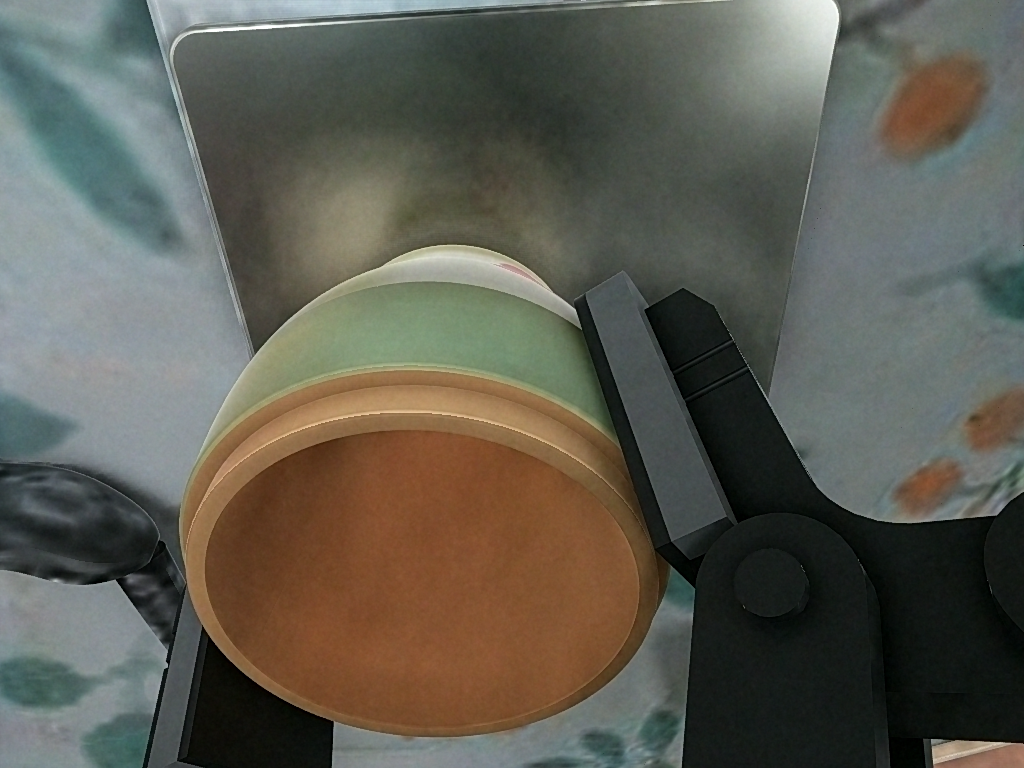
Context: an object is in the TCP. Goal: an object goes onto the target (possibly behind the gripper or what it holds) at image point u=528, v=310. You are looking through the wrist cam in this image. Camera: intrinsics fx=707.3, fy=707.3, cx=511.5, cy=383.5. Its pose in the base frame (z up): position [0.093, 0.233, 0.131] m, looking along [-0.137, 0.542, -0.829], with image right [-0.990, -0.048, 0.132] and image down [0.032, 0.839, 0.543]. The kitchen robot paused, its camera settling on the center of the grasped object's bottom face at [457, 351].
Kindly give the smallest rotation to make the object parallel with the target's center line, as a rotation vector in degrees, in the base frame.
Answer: [0, -8, 0]
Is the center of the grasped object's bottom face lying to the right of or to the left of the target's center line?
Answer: Left
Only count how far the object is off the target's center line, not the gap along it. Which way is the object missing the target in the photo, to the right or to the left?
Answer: It's missing it to the left.
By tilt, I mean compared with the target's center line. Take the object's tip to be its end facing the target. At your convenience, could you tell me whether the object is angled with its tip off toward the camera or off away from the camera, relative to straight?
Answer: Away
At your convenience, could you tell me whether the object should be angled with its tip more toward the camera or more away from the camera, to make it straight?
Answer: Toward
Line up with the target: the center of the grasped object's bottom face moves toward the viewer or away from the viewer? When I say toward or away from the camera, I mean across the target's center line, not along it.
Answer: Toward
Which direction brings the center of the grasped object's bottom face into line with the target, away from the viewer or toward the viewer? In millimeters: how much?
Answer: 1.7 mm toward
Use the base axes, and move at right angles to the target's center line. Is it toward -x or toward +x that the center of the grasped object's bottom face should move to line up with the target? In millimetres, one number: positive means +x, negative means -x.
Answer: -13.2
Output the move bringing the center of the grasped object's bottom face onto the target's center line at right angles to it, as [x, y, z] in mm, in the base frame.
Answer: [-13.2, -4.9, 0.0]
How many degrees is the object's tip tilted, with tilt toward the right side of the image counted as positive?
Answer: 7°
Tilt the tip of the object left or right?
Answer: Left
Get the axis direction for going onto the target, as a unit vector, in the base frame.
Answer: [0.00, 0.00, -1.00]
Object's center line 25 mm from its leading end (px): [446, 436]
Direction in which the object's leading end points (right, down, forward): [0.00, -0.54, 0.84]
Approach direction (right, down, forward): [-0.13, -0.54, 0.83]
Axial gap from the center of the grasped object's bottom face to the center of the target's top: 5.8 mm
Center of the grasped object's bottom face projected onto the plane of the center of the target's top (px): [455, 335]
